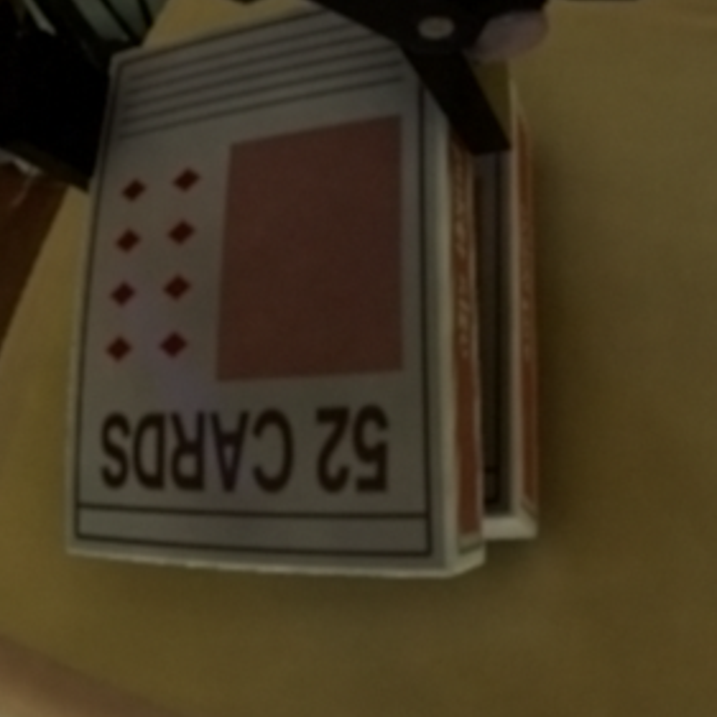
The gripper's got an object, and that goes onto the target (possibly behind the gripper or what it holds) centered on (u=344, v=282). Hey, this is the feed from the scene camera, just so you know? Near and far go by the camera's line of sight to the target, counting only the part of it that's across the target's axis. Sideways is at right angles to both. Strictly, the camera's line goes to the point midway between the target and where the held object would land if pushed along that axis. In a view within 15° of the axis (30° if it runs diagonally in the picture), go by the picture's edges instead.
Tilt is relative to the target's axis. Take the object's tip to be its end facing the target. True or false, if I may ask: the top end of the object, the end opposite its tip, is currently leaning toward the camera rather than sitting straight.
True
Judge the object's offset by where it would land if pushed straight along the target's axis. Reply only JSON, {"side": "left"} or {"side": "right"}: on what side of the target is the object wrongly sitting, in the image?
{"side": "left"}
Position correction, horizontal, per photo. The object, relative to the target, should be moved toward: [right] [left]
Right
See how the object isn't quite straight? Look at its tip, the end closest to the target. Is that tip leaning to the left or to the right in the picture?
Right
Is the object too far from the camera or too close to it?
Too close to the camera, by 3.4 mm.
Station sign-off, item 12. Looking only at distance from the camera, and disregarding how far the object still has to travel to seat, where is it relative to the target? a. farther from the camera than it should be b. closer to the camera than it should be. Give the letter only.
b
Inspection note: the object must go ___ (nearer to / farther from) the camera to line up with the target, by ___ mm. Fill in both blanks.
Farther from, 3.4 mm
